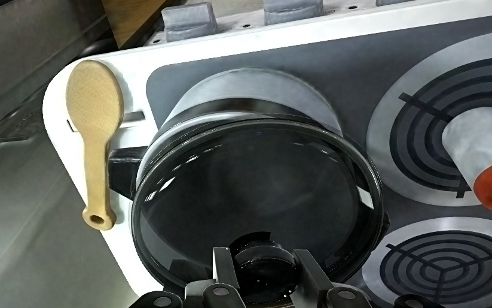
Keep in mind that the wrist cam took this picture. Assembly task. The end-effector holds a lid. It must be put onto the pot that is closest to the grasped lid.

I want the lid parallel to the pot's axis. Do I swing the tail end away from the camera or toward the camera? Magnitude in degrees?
away, 3°

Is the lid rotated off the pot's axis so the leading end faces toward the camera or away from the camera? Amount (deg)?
away, 3°

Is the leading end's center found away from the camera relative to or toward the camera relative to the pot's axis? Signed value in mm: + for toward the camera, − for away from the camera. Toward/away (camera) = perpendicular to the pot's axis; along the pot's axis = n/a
+18

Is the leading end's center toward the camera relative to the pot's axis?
yes

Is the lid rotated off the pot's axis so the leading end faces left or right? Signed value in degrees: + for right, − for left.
-12

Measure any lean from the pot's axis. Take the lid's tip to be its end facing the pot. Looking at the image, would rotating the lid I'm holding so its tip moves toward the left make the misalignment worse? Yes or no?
Yes
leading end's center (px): [252, 221]
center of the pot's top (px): [240, 210]
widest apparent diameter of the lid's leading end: 253 px
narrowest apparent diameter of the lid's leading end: 181 px
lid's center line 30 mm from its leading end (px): [262, 272]
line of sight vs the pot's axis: 45°
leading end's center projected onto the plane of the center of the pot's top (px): [257, 188]
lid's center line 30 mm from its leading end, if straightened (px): [246, 272]
